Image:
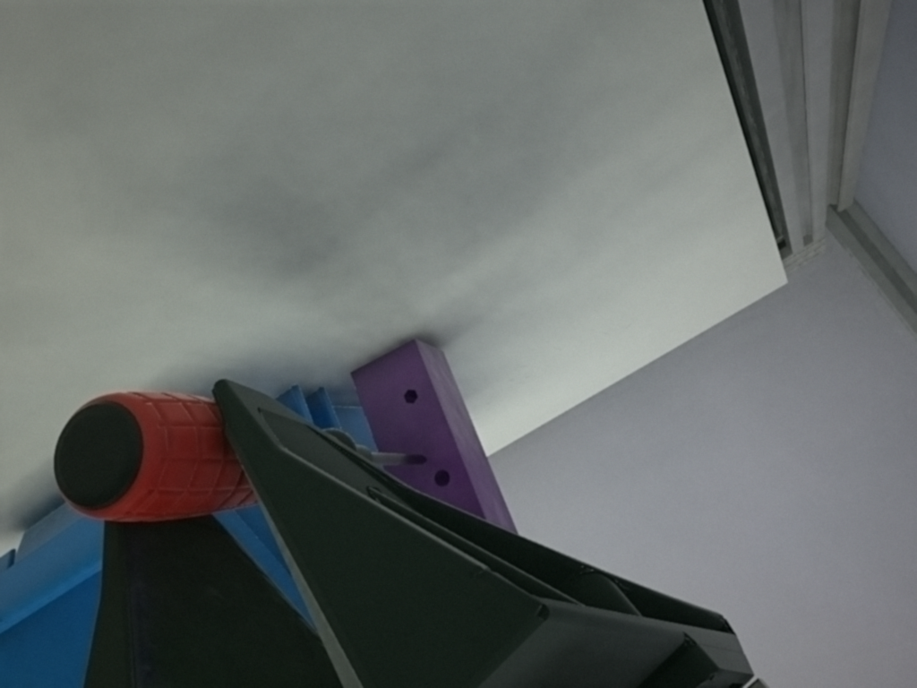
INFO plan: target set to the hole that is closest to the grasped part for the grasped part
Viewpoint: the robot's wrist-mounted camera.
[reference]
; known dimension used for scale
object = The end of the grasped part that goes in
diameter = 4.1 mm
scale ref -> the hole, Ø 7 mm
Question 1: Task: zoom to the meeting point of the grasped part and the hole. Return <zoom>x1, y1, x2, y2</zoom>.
<zoom>380, 400, 480, 500</zoom>
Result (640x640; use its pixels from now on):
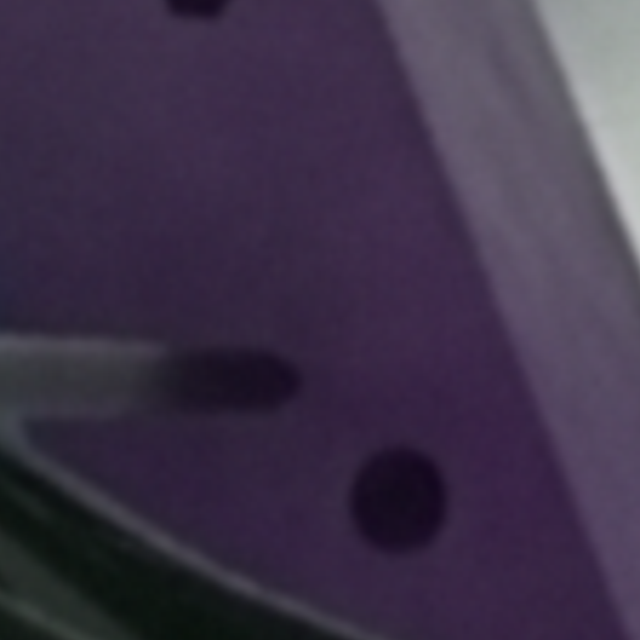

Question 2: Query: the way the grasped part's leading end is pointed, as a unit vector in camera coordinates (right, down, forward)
[0.26, 0.19, 0.95]

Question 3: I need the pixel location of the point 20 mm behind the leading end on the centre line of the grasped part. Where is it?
(187, 380)

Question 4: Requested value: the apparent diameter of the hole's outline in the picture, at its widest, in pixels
111

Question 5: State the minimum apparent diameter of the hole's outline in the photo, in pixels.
99

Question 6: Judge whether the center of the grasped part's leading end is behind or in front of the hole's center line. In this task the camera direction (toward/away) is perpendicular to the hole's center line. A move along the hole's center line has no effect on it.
behind

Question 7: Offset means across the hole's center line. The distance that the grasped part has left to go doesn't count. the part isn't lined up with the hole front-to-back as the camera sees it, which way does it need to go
forward, toward the camera

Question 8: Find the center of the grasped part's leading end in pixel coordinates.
(291, 382)

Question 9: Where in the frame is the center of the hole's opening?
(398, 500)

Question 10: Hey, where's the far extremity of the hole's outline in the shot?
(348, 504)

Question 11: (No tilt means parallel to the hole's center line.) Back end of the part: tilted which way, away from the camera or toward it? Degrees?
Toward the camera, 4°

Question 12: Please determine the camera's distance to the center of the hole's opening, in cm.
25.1 cm

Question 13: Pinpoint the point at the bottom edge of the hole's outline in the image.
(402, 556)

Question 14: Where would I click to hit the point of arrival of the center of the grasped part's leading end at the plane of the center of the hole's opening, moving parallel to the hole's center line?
(304, 381)

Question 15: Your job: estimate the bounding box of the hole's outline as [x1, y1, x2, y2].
[348, 445, 448, 555]
